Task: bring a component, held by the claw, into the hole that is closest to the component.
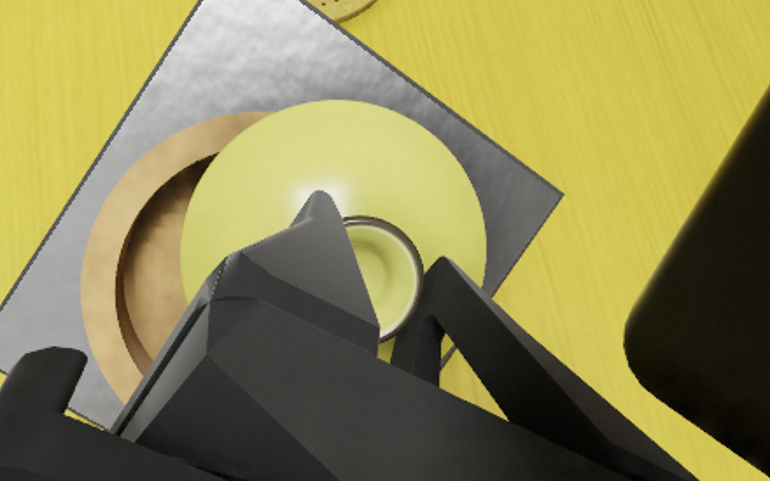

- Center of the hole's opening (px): [267, 294]
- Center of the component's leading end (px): [336, 257]
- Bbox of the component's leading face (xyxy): [180, 100, 484, 403]
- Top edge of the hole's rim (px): [264, 145]
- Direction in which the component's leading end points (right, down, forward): [-0.15, -0.19, 0.97]

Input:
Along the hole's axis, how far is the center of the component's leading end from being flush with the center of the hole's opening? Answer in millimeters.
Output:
Hard to tell from nearly end-on: probably 0 to 17 mm. A side view would help.
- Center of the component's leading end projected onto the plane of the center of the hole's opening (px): [329, 249]

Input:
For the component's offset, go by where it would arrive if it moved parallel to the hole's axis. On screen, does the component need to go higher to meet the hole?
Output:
No

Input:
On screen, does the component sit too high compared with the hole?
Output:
Yes

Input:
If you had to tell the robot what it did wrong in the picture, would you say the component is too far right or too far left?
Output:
I'd say it's too far right.
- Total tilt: 0°
